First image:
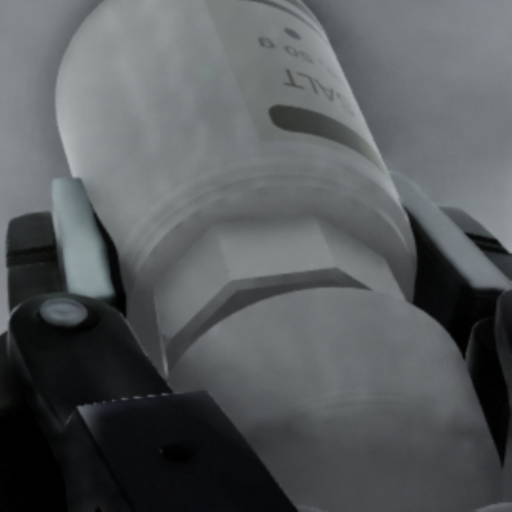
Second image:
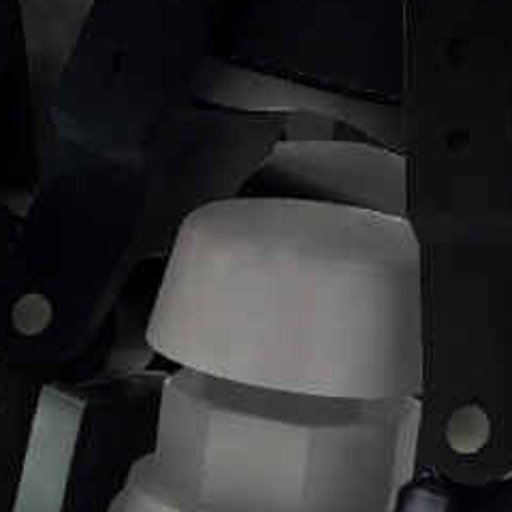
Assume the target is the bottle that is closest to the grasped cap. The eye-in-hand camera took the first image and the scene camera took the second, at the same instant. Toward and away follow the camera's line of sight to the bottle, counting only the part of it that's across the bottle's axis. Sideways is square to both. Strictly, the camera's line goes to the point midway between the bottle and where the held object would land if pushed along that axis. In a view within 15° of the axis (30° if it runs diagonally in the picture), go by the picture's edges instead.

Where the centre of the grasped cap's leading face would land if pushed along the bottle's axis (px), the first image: (298, 385)
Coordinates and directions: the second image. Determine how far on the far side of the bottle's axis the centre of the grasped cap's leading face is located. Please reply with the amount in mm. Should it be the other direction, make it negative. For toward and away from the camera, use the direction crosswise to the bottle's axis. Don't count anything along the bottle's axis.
-2.4
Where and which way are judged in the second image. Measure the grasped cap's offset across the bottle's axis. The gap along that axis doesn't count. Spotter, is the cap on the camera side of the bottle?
Yes
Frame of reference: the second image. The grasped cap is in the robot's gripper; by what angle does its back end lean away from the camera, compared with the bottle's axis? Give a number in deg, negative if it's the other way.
0
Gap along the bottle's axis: 4.9 mm
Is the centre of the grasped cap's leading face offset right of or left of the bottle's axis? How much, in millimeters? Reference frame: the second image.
Right, 0.1 mm
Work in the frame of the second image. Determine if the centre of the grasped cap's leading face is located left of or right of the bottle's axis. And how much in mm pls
Right, 0.1 mm
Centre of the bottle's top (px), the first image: (290, 369)
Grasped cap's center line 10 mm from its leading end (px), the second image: (314, 264)
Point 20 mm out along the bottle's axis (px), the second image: (317, 212)
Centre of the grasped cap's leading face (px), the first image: (309, 417)
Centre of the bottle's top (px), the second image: (294, 391)
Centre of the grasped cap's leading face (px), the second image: (300, 354)
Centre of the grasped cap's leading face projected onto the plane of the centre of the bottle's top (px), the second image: (295, 397)
